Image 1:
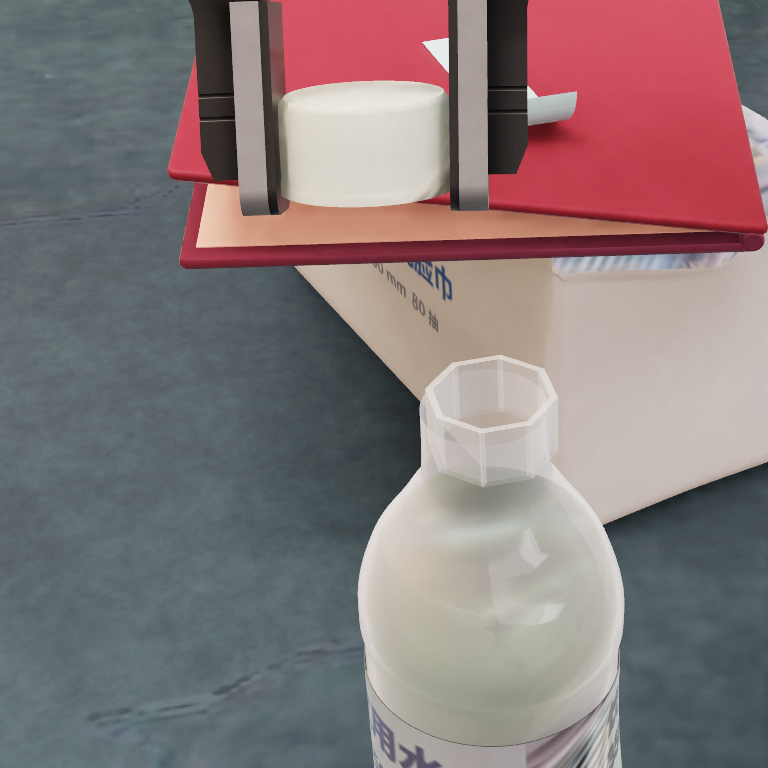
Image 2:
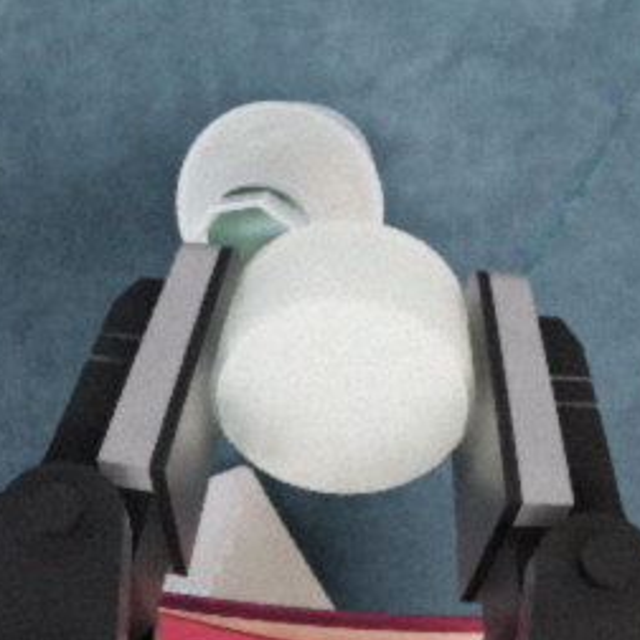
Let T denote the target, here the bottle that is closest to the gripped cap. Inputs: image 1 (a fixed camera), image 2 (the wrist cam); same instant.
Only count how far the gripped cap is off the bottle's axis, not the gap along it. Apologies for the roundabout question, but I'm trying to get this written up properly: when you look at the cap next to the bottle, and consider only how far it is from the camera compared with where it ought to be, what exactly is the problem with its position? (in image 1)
It's too close to the camera
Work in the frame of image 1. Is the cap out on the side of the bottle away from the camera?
No
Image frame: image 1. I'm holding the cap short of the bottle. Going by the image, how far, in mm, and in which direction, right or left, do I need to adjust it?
21 mm, right
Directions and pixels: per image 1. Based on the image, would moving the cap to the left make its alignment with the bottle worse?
Yes
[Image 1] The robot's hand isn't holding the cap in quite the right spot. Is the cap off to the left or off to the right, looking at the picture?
It's off to the left.
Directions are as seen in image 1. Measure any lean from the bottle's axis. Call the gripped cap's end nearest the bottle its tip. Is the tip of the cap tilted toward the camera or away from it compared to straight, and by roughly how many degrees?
Toward the camera, 18.0°
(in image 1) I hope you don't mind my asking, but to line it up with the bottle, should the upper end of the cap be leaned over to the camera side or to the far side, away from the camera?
Camera side
